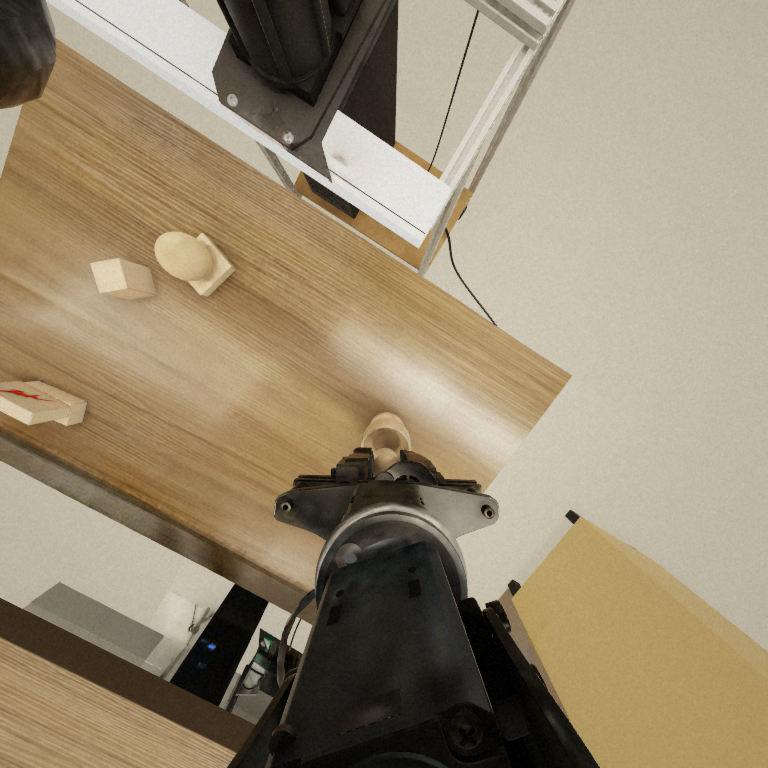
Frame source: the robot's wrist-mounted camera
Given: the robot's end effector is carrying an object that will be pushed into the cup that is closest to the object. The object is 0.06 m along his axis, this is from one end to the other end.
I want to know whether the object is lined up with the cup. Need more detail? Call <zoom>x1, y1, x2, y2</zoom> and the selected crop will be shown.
<zoom>280, 410, 430, 560</zoom>
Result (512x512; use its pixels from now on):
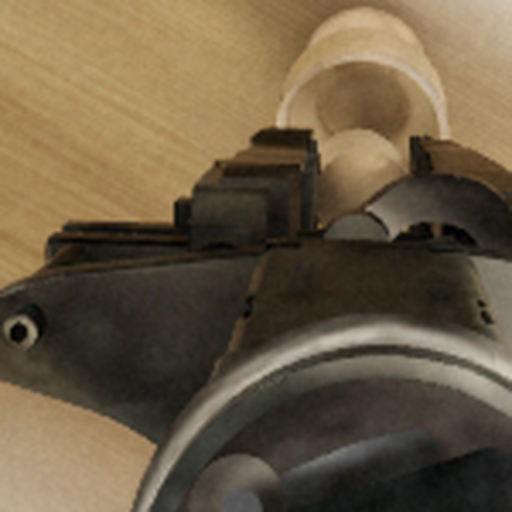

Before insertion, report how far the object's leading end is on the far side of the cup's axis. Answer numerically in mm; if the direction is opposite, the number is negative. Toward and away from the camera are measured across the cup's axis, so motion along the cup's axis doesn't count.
9

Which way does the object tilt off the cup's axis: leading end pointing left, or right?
Left

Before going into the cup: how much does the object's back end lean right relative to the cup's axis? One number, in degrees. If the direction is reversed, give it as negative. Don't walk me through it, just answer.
2

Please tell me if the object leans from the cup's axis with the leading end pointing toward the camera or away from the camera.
Away
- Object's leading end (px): (357, 177)
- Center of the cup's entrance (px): (362, 135)
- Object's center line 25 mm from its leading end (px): (360, 186)
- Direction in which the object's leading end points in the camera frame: [-0.02, 0.24, 0.97]
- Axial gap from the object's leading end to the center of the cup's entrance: 7 mm
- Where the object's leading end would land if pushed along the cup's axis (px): (358, 165)
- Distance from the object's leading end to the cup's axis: 9 mm
